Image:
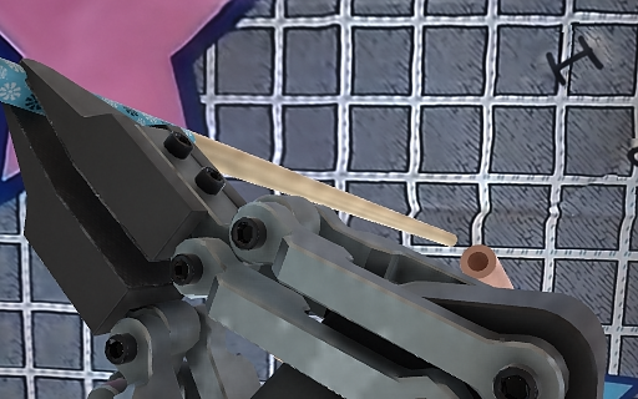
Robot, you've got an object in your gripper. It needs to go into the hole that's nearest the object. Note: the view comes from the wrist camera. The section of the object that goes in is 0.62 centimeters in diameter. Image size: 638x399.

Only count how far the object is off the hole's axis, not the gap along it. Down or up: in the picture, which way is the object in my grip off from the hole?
up

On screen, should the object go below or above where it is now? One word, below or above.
below

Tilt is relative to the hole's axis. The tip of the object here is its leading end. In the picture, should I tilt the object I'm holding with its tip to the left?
Yes

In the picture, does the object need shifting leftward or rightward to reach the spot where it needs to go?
It needs shifting rightward.

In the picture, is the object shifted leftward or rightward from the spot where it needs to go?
It's shifted leftward.

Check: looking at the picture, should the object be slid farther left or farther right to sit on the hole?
Farther right

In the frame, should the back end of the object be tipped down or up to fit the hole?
up
